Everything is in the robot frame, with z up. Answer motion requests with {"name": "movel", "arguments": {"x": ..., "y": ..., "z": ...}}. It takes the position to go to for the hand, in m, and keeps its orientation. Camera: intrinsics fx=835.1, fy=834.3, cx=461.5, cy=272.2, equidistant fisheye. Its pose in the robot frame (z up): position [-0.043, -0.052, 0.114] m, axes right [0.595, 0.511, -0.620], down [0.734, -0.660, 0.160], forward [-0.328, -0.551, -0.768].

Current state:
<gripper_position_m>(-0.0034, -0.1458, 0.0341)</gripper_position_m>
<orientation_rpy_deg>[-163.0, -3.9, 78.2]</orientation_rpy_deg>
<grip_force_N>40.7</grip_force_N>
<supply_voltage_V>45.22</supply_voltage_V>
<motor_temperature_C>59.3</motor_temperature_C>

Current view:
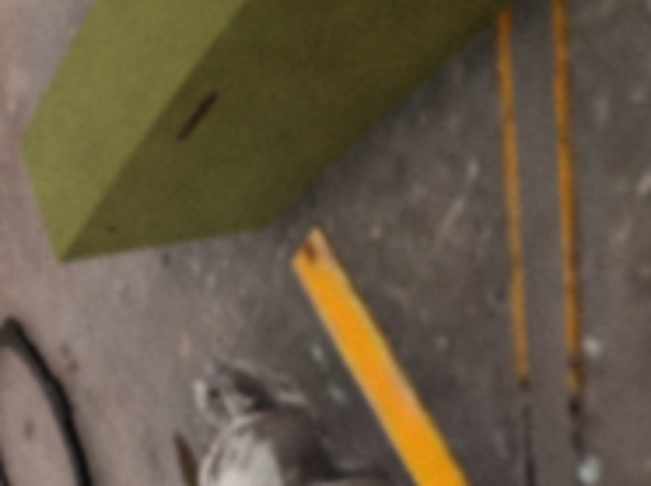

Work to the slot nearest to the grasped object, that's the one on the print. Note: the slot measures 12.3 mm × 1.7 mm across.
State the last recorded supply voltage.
45.22 V

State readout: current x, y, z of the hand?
(-0.0034, -0.1458, 0.0341)

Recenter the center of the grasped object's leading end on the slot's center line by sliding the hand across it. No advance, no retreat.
{"name": "movel", "arguments": {"x": -0.0049, "y": -0.1510, "z": 0.0394}}
